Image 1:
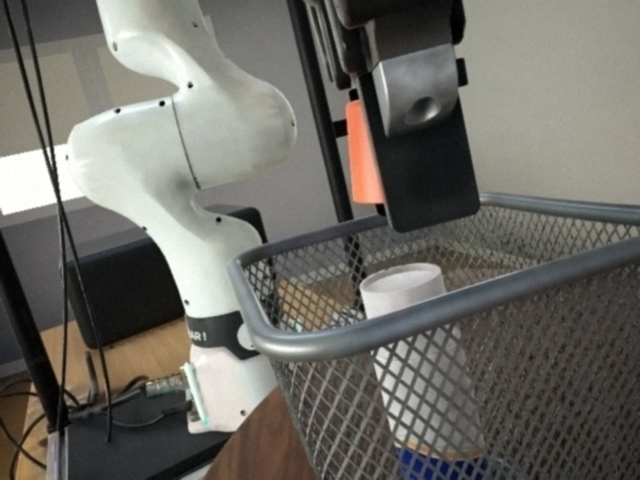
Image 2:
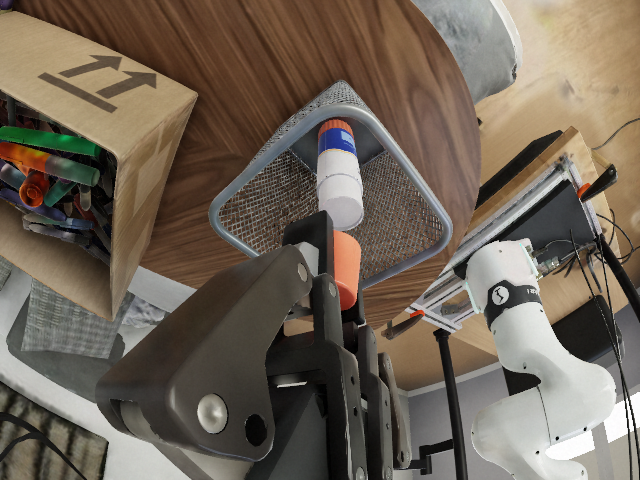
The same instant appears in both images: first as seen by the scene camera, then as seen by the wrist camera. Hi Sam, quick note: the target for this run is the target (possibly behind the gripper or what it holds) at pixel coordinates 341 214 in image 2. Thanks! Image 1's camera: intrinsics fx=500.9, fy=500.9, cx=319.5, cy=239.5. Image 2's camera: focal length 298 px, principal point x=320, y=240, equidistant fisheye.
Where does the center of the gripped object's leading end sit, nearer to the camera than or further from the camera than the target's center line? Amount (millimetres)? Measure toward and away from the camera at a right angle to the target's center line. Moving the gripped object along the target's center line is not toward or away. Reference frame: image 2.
Further, 2.6 mm

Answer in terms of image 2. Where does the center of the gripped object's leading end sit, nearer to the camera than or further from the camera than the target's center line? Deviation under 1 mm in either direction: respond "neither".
Further

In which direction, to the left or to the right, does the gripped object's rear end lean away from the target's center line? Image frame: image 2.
Left

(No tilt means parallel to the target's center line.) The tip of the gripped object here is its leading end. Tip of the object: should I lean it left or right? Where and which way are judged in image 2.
Left.

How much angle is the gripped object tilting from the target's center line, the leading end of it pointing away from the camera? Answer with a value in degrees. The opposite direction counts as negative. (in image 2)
-4
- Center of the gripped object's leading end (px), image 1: x=402, y=196
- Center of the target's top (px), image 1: x=399, y=277
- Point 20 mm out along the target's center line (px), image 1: x=383, y=208
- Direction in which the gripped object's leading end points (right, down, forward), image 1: [0.10, 0.98, 0.18]
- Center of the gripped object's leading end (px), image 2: x=332, y=249
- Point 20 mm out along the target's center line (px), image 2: x=342, y=242
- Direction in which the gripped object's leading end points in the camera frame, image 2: [0.15, -0.75, 0.65]
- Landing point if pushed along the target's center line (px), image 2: x=331, y=218
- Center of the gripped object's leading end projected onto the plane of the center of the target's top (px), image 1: x=419, y=271

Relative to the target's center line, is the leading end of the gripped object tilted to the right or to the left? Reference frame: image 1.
Left

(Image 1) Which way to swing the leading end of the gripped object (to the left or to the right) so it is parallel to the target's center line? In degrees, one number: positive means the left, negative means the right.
-9
